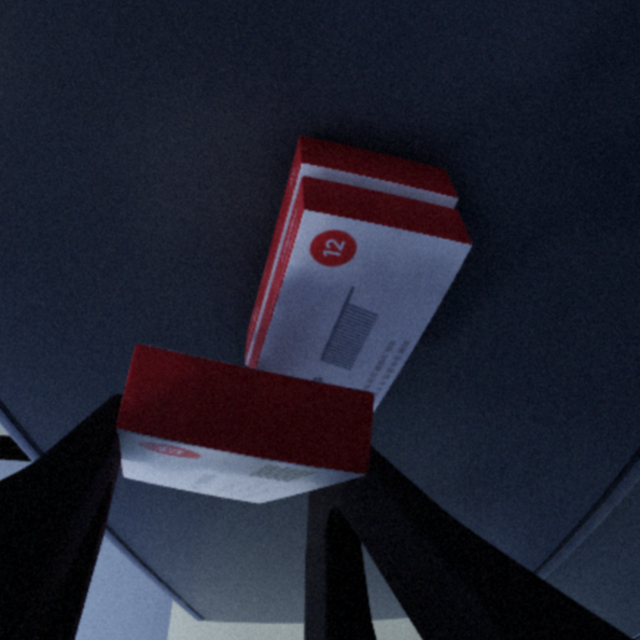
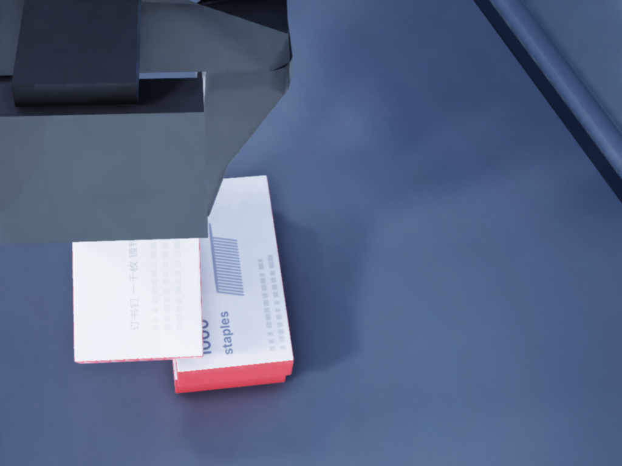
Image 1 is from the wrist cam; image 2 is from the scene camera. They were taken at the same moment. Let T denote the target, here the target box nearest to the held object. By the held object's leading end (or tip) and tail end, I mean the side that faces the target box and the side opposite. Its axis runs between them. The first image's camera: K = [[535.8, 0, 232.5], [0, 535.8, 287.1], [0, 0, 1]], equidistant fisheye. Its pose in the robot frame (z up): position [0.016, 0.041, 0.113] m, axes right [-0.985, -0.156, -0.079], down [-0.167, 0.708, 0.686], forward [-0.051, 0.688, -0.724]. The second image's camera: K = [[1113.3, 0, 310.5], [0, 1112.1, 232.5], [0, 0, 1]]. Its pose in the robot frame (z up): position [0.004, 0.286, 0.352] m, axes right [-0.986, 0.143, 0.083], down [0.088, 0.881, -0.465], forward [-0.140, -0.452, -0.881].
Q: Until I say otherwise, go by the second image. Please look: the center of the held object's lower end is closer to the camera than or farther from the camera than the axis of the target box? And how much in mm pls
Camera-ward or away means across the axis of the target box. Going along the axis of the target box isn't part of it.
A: Closer, 3.5 mm
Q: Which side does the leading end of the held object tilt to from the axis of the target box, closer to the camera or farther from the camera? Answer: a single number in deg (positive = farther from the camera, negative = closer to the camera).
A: 19.1
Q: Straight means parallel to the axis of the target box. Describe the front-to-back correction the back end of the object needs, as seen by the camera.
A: Leaning away from the camera
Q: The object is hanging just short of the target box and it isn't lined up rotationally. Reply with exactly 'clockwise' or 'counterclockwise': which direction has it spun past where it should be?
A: clockwise
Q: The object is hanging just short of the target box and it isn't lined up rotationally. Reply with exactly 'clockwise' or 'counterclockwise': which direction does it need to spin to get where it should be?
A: counterclockwise
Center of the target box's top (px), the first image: [343, 340]
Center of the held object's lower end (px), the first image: [222, 417]
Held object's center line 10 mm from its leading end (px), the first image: [213, 465]
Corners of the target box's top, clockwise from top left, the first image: [302, 208], [476, 245], [367, 425], [241, 408]
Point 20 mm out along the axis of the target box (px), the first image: [348, 412]
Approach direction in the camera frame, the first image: [0.08, -0.69, 0.72]
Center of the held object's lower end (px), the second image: [138, 247]
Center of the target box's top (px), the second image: [224, 268]
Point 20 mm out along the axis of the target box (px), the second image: [225, 239]
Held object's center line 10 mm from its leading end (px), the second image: [136, 242]
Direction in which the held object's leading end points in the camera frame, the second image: [-0.09, 0.15, 0.98]
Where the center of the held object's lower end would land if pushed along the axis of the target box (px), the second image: [142, 281]
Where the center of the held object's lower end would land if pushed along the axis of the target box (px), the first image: [231, 329]
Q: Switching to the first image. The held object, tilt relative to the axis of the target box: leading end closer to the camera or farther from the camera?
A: Closer
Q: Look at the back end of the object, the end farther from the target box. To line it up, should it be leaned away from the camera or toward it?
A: Toward it
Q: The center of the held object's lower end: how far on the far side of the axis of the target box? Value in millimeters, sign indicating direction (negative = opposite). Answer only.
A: -3.8
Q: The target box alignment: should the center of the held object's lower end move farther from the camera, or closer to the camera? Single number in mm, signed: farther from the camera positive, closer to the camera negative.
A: 3.8
